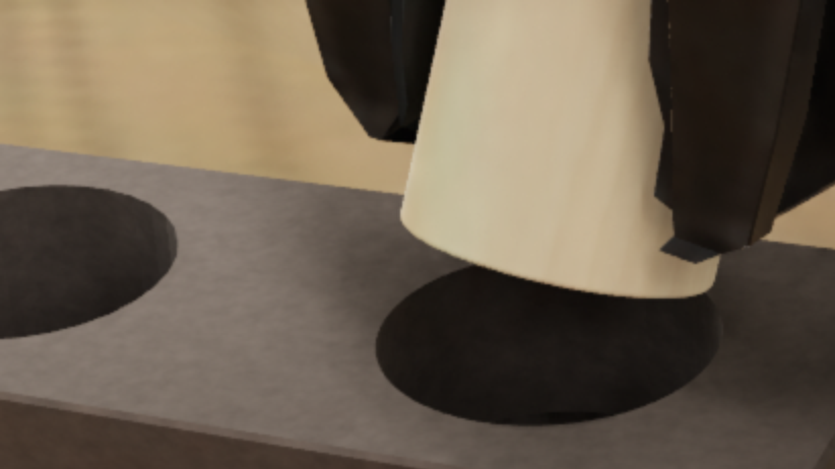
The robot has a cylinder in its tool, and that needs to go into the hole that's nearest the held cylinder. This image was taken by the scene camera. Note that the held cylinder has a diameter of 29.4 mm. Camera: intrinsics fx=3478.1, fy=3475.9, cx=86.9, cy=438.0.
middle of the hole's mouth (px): (547, 335)
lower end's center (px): (555, 251)
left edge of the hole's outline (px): (374, 346)
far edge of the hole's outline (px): (542, 252)
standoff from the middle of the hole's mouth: 8.2 mm
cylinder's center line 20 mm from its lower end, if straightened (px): (542, 55)
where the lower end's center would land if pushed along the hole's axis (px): (560, 328)
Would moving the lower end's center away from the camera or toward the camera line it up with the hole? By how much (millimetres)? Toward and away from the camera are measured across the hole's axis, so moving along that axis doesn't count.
toward, 1.2 mm
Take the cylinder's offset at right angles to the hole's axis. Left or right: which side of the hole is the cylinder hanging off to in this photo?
right
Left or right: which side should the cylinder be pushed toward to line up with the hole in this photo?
left
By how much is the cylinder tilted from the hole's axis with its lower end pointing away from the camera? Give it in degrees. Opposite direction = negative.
-16
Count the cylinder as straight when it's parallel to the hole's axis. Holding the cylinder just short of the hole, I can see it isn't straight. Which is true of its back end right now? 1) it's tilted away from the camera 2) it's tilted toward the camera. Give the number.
1
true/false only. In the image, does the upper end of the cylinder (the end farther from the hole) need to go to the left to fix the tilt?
true
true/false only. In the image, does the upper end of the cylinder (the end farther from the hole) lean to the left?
false
